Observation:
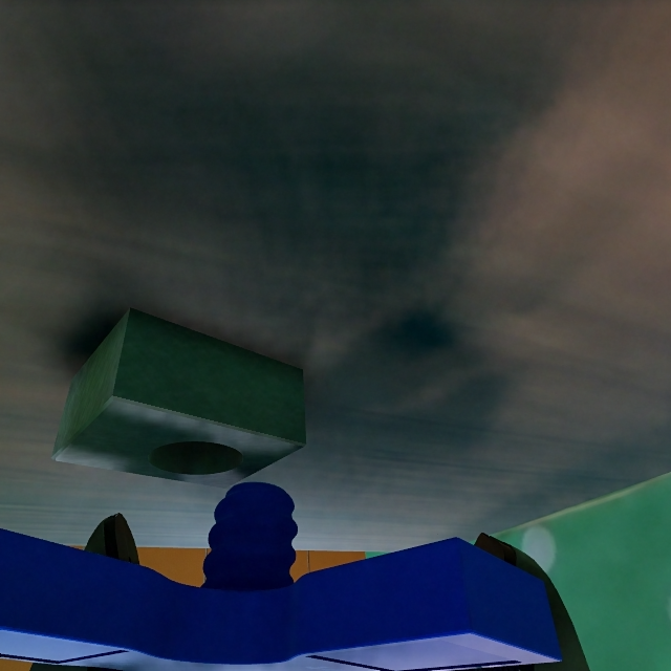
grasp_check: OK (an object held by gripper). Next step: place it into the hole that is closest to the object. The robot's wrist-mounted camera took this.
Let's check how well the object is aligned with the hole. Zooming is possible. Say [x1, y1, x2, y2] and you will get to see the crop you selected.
[110, 341, 440, 671]
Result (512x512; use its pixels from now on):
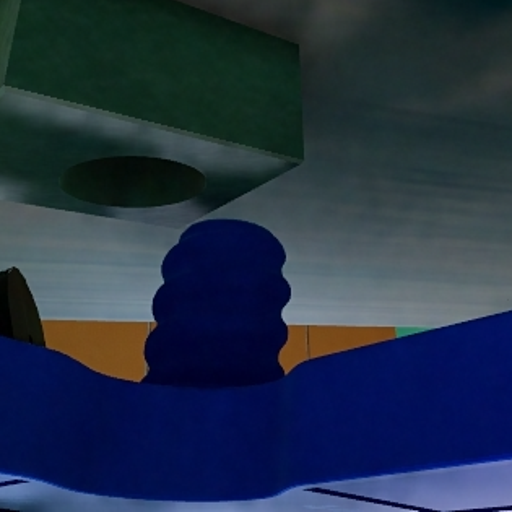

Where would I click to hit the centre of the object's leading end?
[232, 238]

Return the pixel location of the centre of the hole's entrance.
[134, 184]

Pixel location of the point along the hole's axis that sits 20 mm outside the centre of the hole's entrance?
[122, 317]

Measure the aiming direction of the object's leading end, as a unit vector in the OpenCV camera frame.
[0.02, -0.76, 0.65]

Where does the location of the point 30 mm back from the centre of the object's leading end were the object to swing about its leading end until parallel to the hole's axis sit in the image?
[229, 438]

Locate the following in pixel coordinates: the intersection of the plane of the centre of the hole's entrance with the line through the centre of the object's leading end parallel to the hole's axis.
[232, 207]

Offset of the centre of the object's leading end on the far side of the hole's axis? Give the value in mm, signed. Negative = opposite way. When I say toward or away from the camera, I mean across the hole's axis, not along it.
11.6

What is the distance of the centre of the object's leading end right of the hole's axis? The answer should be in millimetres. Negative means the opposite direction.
16.3

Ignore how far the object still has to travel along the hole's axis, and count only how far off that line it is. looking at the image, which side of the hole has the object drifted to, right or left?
right

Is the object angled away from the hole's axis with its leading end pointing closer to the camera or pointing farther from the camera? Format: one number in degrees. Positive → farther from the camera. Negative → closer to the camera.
5.4

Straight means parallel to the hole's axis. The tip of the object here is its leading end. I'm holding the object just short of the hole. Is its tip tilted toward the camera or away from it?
Away from the camera.

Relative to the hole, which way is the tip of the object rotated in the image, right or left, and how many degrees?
Right, 6.4 degrees
